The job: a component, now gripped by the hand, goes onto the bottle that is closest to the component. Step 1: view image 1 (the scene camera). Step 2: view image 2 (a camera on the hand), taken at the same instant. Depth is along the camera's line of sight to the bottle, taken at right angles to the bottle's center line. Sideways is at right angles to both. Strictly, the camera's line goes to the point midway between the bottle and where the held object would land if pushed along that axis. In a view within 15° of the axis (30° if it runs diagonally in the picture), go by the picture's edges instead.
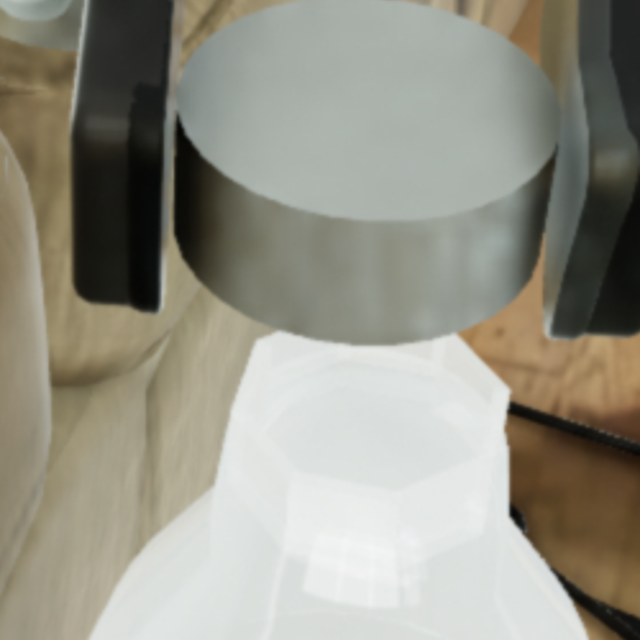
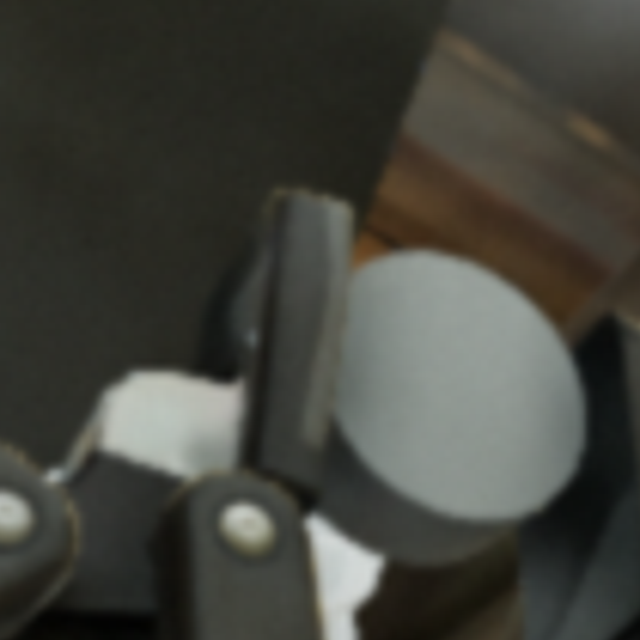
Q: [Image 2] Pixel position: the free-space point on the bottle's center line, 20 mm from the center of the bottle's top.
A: (373, 439)
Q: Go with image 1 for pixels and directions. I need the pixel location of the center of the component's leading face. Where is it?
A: (356, 223)
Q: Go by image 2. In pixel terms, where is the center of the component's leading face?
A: (402, 432)
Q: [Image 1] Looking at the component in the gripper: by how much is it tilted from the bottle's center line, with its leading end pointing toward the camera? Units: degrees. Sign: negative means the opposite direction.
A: 1.0
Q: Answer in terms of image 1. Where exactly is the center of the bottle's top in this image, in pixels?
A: (371, 400)
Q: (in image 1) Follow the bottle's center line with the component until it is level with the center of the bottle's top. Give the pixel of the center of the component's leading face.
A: (340, 409)
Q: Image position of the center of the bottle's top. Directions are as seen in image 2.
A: (294, 515)
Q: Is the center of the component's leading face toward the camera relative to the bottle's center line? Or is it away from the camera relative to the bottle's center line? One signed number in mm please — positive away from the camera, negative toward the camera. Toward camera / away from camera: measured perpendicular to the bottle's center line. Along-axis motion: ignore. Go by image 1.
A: -1
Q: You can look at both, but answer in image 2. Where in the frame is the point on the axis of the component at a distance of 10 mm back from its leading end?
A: (447, 390)
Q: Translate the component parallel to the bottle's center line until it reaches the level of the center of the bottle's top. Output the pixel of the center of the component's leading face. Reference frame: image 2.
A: (317, 512)
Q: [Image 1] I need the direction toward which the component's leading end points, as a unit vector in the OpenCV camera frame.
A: [-0.02, 0.76, 0.64]
